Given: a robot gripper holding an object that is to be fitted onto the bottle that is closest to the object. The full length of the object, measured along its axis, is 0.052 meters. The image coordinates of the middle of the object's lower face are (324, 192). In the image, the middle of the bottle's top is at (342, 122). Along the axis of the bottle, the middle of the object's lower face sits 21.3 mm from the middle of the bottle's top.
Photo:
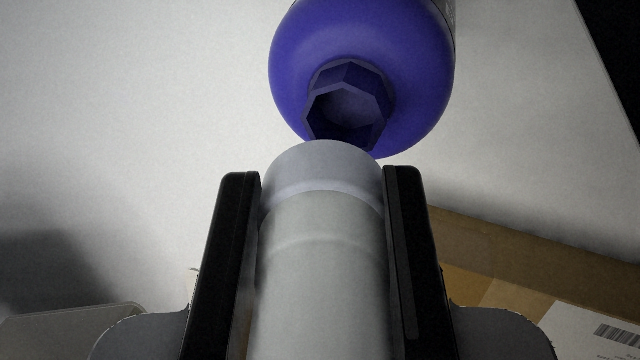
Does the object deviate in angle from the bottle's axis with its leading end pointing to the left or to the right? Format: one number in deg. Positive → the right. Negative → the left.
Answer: -10
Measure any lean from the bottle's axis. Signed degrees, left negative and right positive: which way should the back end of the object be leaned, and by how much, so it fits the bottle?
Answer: -10°
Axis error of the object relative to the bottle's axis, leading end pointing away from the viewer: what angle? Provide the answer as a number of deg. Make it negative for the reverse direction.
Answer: 6
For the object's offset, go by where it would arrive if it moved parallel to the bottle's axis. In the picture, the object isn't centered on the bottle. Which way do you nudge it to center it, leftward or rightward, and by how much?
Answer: Leftward, 1 mm
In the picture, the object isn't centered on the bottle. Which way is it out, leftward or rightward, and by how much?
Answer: Rightward, 1 mm
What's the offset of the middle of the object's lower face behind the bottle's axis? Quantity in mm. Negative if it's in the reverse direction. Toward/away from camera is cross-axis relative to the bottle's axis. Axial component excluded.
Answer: 4
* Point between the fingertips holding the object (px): (322, 206)
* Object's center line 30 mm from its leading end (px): (321, 308)
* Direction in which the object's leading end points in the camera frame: [0.02, -0.55, 0.83]
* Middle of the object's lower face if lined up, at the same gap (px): (323, 176)
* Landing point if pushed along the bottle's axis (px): (343, 137)
